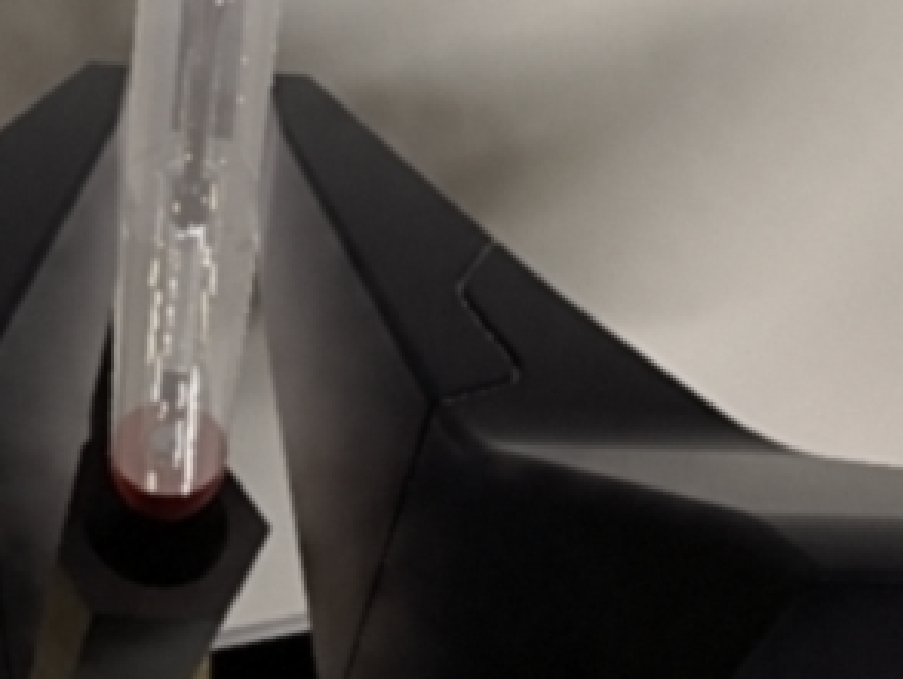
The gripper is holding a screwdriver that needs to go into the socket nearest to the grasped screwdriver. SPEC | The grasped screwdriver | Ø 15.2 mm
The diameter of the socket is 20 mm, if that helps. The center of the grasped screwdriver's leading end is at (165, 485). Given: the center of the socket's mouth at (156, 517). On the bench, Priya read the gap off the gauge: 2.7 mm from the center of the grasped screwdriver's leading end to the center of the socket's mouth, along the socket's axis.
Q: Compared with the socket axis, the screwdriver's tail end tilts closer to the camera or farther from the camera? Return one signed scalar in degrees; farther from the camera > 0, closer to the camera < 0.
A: -3

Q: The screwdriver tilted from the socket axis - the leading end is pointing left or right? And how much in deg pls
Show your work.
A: Leading end at (165, 485)
50 mm back along its center line: (191, 191)
If it were straight, that would be at (275, 204)
The difference has a component of 82.1 px left
At about 9.81 px/mm, that's 82.1 / 9.81 = 8.4 mm
Its tail end leans asin(8.4 / 50) = 10° that way, so its leading end points right
Answer: right, 10 deg

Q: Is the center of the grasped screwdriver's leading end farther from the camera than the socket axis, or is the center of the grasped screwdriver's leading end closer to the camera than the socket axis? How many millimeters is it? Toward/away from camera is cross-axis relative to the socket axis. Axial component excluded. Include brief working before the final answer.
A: Leading end at (165, 485), socket at (156, 517)
Gap along the axis ≈ 2.7 mm
Pushed straight in, it lands at (161, 496)
Its miss has a component of 21.4 px farther from the camera
Scale that way ≈ 6.27 px/mm
Offset = 21.4 / 6.27 = 3.4 mm
Answer: farther, 3.4 mm

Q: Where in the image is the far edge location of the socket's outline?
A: (178, 461)

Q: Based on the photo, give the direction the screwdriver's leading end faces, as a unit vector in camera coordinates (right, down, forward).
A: [-0.10, 0.76, 0.65]
